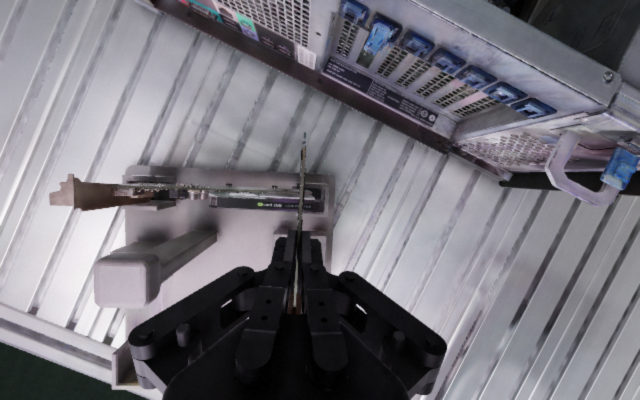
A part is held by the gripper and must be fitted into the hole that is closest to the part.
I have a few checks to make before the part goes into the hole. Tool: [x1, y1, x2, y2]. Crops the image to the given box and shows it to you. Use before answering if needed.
[160, 80, 430, 350]
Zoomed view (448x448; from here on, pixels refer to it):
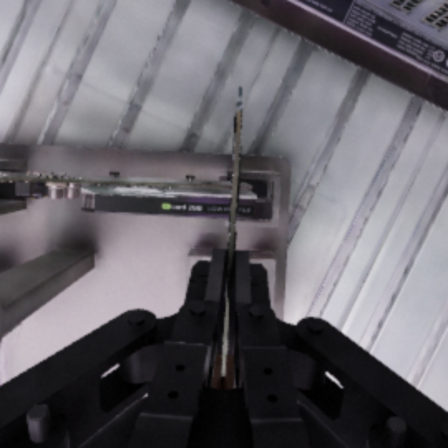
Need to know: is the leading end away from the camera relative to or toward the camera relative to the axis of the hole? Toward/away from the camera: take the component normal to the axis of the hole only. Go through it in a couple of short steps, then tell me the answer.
Leading end at (224, 347), hole at (222, 378)
Gap along the axis ≈ 23.6 mm
Pushed straight in, it lands at (222, 386)
Its miss has a component of 8.2 px toward the camera
Scale that way ≈ 1.36 px/mm
Offset = 8.2 / 1.36 = 6.0 mm
So: toward
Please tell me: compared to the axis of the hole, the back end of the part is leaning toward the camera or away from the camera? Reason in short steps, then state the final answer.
If it were straight, the part would be seen about 53° from end-on
It's seen about 34° from end-on
Its back end leans 53 - 34 = 19° toward the camera, so its leading end points away from the camera
So: toward
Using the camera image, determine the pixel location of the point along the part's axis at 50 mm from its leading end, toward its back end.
(228, 279)
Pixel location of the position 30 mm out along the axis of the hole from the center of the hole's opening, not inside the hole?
(225, 329)
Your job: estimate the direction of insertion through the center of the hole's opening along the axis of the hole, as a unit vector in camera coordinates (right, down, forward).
[-0.07, 0.93, 0.36]
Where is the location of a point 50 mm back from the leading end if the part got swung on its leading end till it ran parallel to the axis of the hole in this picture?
(229, 256)
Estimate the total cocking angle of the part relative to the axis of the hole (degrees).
18 deg
